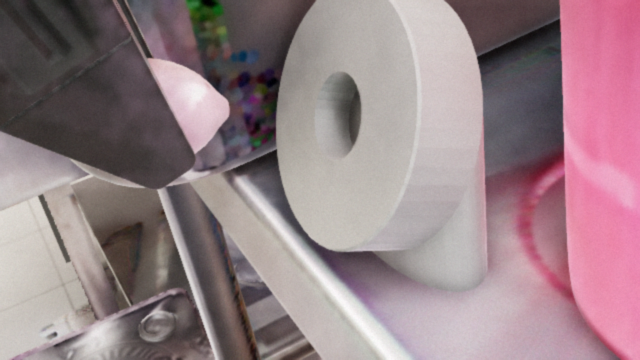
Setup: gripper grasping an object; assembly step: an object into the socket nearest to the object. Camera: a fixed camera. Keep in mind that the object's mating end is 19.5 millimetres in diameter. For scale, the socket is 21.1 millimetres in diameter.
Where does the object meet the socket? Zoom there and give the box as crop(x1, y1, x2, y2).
crop(160, 0, 420, 260)
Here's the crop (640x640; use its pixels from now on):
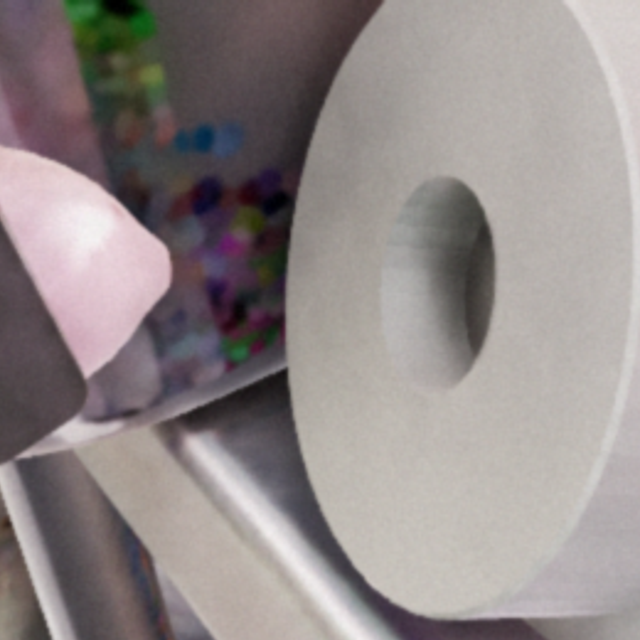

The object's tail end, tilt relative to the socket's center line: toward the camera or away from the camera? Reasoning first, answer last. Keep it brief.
If it were straight, the object would be seen about 66° from end-on
It's seen about 69° from end-on
Its tail end leans 69 - 66 = 3° away from the camera, so its leading end points toward the camera
Final answer: away

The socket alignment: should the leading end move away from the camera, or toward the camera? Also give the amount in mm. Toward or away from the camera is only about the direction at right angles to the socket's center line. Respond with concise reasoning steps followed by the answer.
Leading end at (167, 266), socket at (435, 285)
Gap along the axis ≈ 27.8 mm
Pushed straight in, it lands at (433, 286)
Its miss has a component of 2.1 px away from the camera
Scale that way ≈ 5.4 px/mm
Offset = 2.1 / 5.4 = 0.4 mm
Final answer: toward, 0.4 mm

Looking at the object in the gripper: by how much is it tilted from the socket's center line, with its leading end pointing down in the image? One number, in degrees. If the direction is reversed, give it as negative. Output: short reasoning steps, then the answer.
Leading end at (167, 266)
10 mm back along its center line: (59, 274)
If it were straight, that would be at (61, 259)
The difference has a component of 14.9 px down in the image
At about 11.53 px/mm, that's 14.9 / 11.53 = 1.3 mm
Its tail end leans asin(1.3 / 10) = 7° that way, so its leading end points up in the image
Final answer: -7

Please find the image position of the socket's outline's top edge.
(443, 175)

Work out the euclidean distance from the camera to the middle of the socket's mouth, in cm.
19.5 cm

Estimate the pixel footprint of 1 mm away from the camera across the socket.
5.4
